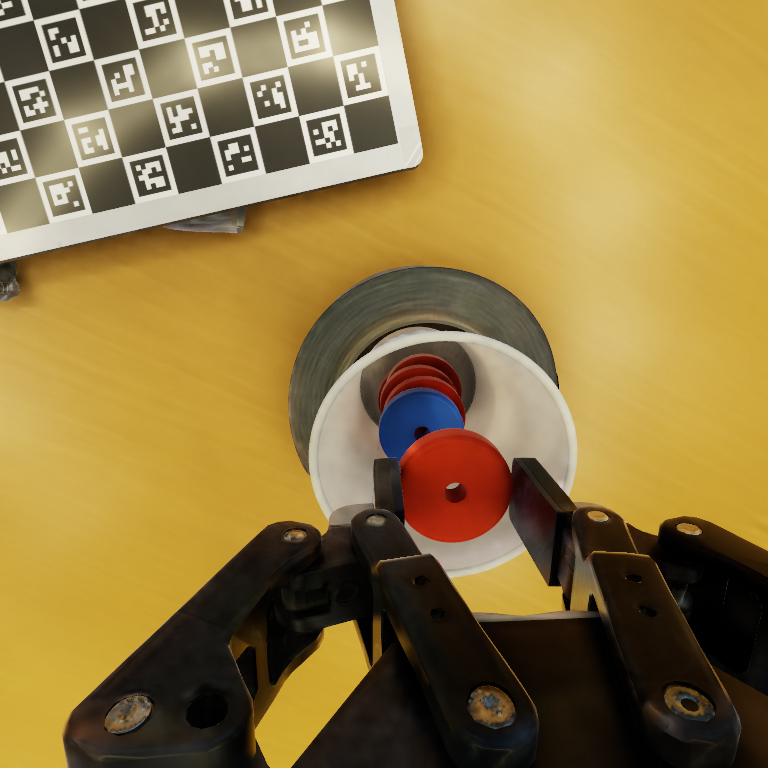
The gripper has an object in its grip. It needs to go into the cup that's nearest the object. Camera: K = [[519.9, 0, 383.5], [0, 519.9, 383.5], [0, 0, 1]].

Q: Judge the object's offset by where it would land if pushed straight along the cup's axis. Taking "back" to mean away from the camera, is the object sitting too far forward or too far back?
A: too far back
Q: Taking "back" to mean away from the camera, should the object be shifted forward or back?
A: forward
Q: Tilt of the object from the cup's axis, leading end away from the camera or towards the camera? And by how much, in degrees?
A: Towards, 1 degree
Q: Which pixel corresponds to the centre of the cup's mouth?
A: [443, 464]
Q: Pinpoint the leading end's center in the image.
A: [450, 479]
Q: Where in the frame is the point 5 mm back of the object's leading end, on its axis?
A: [452, 485]
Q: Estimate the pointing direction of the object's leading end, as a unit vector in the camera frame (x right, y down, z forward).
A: [-0.04, -0.26, 0.96]
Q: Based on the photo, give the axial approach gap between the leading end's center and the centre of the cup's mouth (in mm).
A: 2.5 mm
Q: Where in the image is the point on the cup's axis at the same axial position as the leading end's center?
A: [444, 467]
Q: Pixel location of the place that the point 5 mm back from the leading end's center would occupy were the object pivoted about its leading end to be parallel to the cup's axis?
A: [452, 485]
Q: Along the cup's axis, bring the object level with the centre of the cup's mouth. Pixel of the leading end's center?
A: [449, 475]
